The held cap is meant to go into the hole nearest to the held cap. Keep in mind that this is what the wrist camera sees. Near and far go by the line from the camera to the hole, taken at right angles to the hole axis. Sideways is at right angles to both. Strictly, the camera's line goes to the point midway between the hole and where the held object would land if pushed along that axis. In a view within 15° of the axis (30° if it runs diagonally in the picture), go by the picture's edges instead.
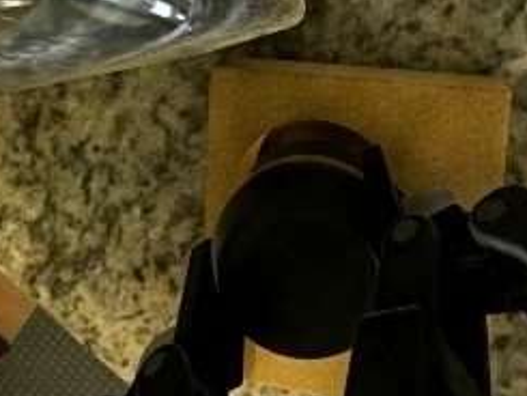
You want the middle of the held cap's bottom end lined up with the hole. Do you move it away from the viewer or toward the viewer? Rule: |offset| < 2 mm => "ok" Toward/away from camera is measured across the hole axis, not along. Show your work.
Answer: Leading end at (311, 208), hole at (313, 203)
Gap along the axis ≈ 4.1 mm
Pushed straight in, it lands at (313, 203)
Its miss has a component of 0.6 px away from the viewer
Scale that way ≈ 2.81 px/mm
Offset = 0.6 / 2.81 = 0.2 mm
Answer: ok

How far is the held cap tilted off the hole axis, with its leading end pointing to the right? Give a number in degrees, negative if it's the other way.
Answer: -9

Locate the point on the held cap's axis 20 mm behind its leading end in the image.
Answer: (307, 239)

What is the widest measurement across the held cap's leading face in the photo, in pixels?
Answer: 145 px

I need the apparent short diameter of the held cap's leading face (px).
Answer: 134 px

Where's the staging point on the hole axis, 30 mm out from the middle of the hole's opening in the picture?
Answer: (294, 241)

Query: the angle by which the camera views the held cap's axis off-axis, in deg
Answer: 26°

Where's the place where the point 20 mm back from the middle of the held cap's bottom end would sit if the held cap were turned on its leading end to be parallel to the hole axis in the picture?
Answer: (298, 233)

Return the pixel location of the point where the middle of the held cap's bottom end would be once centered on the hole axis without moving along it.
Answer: (311, 207)
